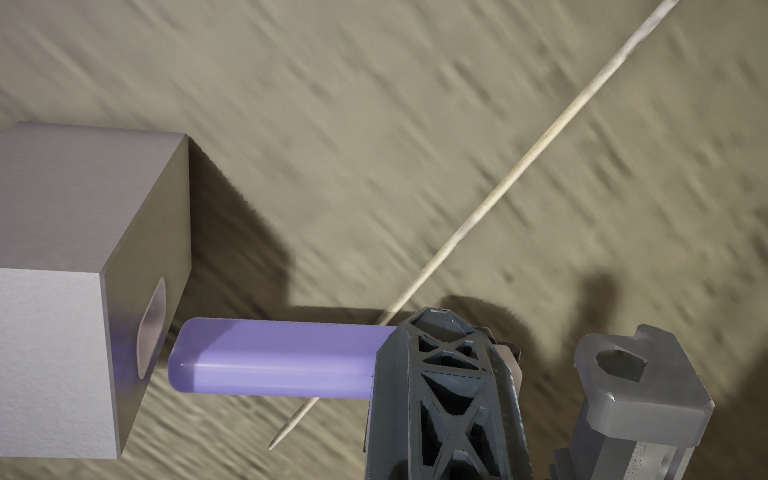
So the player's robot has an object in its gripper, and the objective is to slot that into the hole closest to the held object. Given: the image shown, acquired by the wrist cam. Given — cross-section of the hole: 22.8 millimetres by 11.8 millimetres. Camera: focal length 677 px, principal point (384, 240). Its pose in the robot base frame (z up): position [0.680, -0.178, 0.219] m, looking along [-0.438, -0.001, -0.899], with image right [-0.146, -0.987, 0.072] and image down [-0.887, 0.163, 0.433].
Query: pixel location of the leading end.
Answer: (174, 352)
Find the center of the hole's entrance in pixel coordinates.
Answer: (152, 325)
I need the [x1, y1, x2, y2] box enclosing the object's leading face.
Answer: [165, 321, 182, 387]
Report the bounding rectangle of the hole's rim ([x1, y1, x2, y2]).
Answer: [138, 283, 164, 372]
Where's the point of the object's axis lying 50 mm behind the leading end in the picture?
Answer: (385, 361)
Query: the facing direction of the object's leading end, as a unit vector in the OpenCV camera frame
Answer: [-0.99, -0.06, -0.11]
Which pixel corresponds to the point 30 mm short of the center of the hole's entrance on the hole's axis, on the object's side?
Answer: (292, 331)
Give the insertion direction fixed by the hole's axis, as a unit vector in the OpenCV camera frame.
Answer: [-0.99, -0.06, -0.11]
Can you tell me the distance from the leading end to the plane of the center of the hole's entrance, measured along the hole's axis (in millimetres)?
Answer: 2.7 mm
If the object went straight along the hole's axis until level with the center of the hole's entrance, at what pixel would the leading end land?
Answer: (162, 352)
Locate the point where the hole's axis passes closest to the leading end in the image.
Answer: (165, 326)
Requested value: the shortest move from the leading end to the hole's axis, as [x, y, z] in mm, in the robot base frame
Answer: [11.8, -3.0, 7.4]
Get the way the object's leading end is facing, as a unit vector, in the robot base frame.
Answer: [0.25, 0.97, 0.00]
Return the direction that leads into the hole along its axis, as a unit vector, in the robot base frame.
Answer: [0.24, 0.97, 0.00]
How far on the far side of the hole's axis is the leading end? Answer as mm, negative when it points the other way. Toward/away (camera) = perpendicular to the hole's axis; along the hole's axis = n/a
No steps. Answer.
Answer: 13.0
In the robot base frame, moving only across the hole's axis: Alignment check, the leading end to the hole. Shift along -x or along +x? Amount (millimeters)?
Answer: +x, 11.8 mm
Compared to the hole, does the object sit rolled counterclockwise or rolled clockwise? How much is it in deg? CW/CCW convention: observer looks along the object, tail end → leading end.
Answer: Clockwise, 7°
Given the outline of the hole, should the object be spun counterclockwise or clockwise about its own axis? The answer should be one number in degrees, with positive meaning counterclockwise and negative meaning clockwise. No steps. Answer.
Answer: 7
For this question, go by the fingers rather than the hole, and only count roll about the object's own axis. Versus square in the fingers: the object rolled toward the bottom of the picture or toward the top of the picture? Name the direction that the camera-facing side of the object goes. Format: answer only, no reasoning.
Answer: Up
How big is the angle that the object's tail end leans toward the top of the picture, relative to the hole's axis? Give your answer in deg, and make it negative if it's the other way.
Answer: 0
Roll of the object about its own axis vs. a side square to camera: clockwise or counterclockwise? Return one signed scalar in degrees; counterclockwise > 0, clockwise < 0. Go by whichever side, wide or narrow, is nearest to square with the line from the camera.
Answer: 30
